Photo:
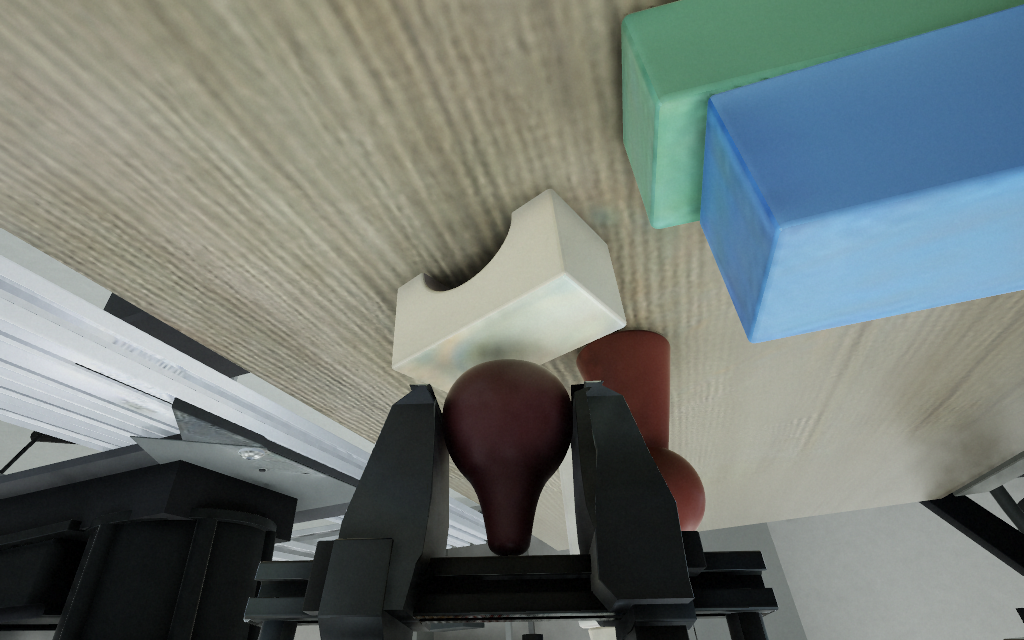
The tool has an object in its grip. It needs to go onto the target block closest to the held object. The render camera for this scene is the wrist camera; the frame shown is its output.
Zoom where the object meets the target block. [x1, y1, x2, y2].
[210, 120, 710, 620]
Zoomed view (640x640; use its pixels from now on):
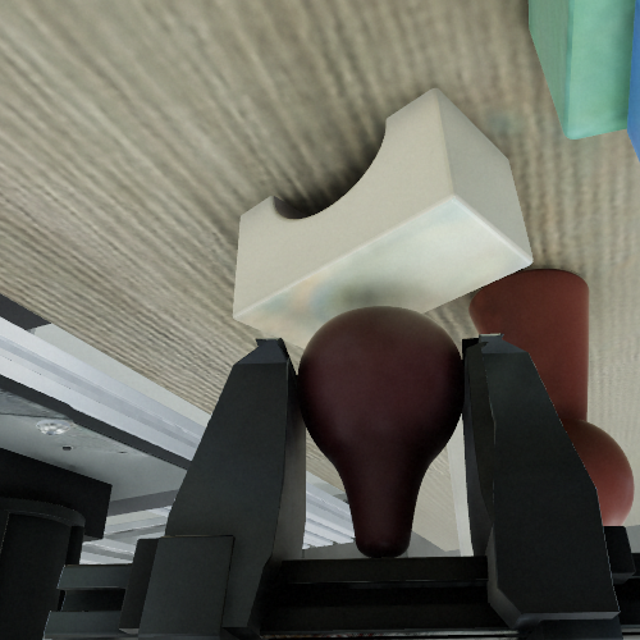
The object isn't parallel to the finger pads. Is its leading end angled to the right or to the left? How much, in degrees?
Left, 0.4 degrees
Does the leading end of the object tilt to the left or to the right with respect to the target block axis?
Right
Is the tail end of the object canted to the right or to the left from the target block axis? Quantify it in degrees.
Left, 3.1 degrees
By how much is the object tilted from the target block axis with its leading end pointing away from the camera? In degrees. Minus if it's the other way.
+6.5
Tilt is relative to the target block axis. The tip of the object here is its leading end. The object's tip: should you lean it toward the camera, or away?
toward
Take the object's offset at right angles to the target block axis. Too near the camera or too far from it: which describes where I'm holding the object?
Too far from it.
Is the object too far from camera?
Yes
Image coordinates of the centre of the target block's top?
(377, 293)
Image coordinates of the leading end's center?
(380, 345)
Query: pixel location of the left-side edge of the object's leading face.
(309, 347)
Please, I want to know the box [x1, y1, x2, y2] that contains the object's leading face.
[309, 302, 452, 381]
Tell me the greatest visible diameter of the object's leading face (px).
143 px
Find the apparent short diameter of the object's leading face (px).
78 px
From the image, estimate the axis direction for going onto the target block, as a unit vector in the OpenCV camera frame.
[-0.07, -0.82, 0.57]
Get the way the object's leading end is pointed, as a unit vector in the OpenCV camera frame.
[-0.01, -0.75, 0.66]
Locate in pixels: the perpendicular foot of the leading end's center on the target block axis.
(380, 338)
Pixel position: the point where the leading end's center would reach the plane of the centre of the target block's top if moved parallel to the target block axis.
(377, 301)
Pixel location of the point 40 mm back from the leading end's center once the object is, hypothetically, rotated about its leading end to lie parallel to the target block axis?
(396, 558)
